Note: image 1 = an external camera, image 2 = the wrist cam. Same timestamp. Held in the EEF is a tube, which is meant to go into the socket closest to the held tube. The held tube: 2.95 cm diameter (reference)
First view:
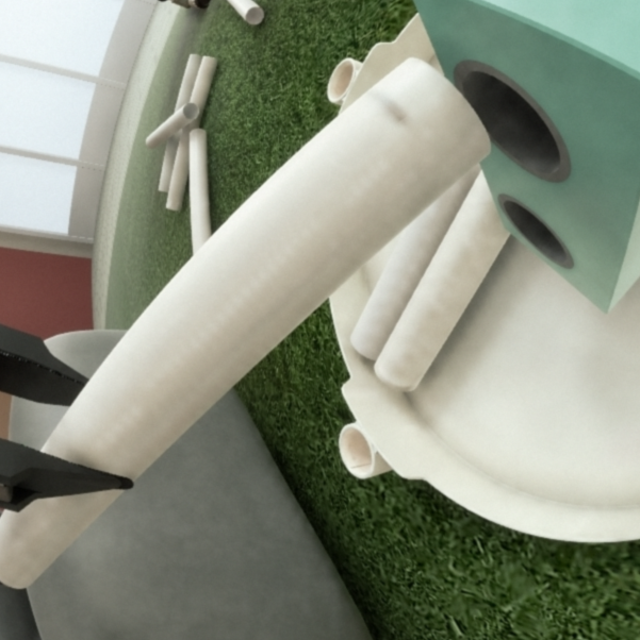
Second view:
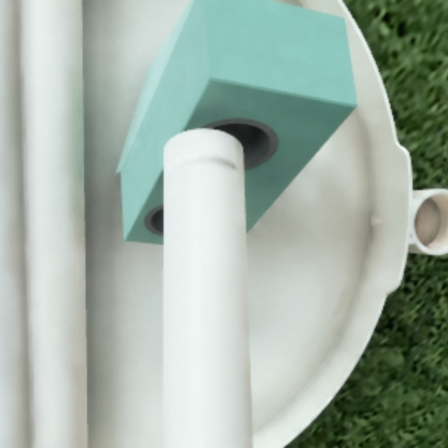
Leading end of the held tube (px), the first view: (448, 106)
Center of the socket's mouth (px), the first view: (509, 124)
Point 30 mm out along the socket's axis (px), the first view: (413, 214)
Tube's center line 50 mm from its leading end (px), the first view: (288, 248)
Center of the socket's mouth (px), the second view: (231, 147)
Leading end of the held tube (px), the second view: (203, 151)
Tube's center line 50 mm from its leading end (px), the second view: (205, 276)
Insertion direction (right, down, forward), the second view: [-0.08, -0.96, 0.27]
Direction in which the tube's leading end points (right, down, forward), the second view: [-0.02, -0.96, 0.27]
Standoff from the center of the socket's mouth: 6.2 mm
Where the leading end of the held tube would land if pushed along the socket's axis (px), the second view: (202, 137)
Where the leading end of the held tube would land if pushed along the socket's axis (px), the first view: (467, 90)

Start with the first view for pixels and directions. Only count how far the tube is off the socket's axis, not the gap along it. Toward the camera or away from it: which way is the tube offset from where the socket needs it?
Away

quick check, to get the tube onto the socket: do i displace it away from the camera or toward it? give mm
toward the camera, 5.5 mm

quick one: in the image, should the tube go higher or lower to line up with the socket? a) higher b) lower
b

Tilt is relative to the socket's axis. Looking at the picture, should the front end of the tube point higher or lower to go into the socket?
higher

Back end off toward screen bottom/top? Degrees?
Toward screen top, 2°

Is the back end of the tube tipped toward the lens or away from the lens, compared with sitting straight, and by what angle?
Away from the lens, 3°

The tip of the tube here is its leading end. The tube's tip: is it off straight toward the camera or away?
Toward, by 3°.

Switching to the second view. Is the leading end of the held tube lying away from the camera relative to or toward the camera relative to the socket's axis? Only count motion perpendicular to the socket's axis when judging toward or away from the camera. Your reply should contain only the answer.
Toward
